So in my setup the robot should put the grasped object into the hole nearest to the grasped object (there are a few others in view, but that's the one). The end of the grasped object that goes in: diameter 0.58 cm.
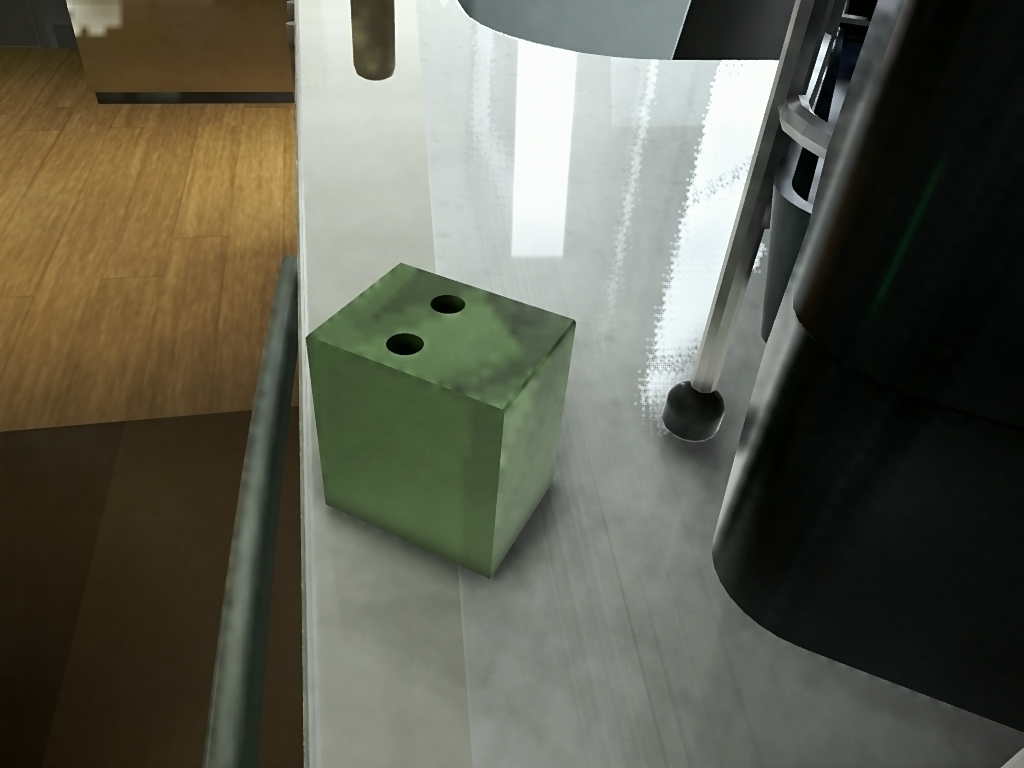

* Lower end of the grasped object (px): (375, 76)
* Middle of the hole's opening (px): (405, 344)
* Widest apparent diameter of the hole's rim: 38 px
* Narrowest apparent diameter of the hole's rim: 22 px
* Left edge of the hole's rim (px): (385, 344)
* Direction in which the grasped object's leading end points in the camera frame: [-0.08, 0.77, 0.63]
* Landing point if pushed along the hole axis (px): (385, 338)
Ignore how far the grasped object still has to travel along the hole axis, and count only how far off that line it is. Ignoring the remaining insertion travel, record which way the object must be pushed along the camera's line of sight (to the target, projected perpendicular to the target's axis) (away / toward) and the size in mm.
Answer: Toward, 2 mm
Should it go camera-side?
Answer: Yes.
